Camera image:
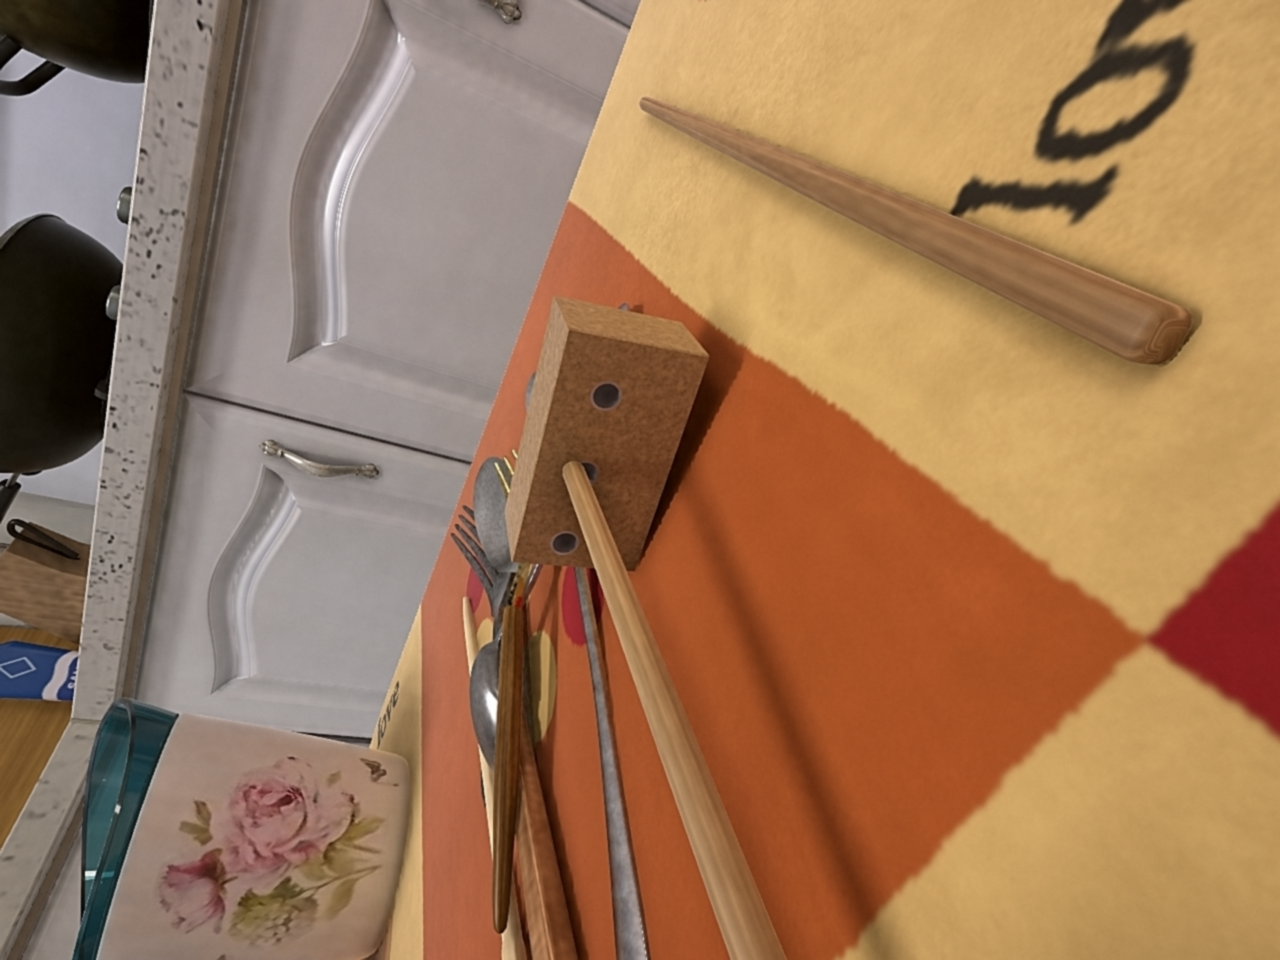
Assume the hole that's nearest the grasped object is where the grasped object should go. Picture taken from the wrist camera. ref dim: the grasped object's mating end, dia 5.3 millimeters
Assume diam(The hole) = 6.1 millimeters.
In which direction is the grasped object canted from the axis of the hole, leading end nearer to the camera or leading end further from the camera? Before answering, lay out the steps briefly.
If it were straight, the grasped object would be seen about 32° from end-on
It's seen about 40° from end-on
Its tail end leans 40 - 32 = 8° further from the camera, so its leading end points nearer to the camera
So: Nearer
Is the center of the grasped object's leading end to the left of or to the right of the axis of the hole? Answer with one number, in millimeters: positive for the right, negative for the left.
-2.4
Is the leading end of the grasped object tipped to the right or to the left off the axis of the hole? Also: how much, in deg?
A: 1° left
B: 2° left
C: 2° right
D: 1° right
B
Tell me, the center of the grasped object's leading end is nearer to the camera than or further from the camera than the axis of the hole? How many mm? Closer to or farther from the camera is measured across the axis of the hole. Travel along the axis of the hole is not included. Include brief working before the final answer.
Leading end at [572, 468], hole at [584, 473]
Gap along the axis ≈ 0.6 mm
Pushed straight in, it lands at [571, 466]
Its miss has a component of 10.6 px nearer to the camera
Scale that way ≈ 3.54 px/mm
Offset = 10.6 / 3.54 = 3.0 mm
So: 3.0 mm nearer
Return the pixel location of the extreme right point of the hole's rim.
[596, 469]
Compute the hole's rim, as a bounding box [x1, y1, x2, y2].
[571, 462, 597, 484]
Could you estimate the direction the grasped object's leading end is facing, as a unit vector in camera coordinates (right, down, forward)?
[-0.30, -0.61, 0.74]
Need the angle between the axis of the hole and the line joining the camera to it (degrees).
33
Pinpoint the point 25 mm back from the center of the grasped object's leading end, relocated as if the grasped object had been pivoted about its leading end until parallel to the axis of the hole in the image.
[591, 529]
